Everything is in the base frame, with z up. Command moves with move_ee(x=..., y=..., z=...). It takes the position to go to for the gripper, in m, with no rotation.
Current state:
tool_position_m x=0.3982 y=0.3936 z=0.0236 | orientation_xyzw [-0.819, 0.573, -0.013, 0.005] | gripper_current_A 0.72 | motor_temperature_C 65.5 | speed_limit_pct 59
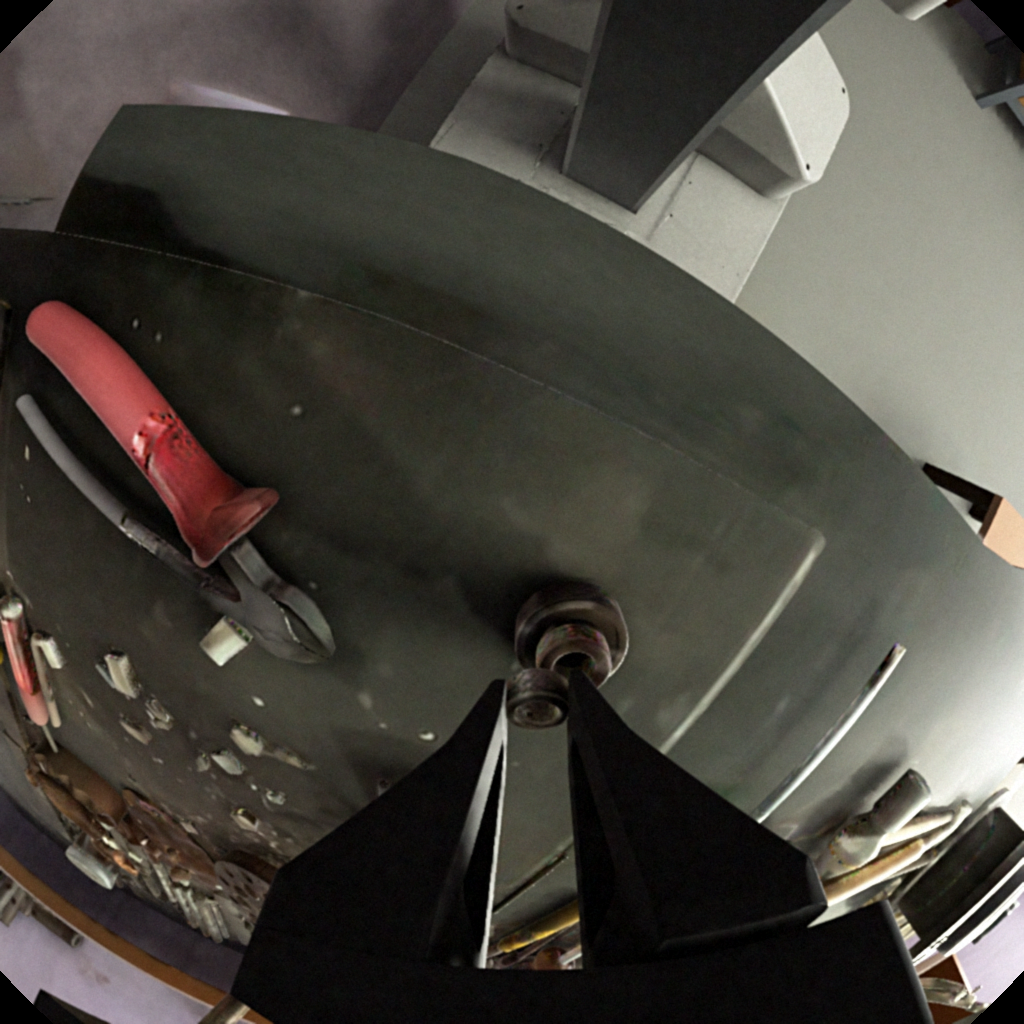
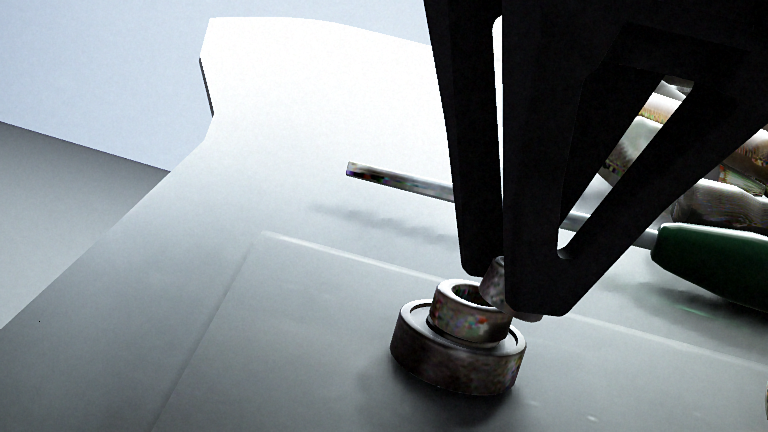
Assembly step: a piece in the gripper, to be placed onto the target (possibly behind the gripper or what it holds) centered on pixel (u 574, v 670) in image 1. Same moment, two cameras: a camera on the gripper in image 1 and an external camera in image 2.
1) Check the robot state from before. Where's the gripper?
x=0.3982 y=0.3936 z=0.0236
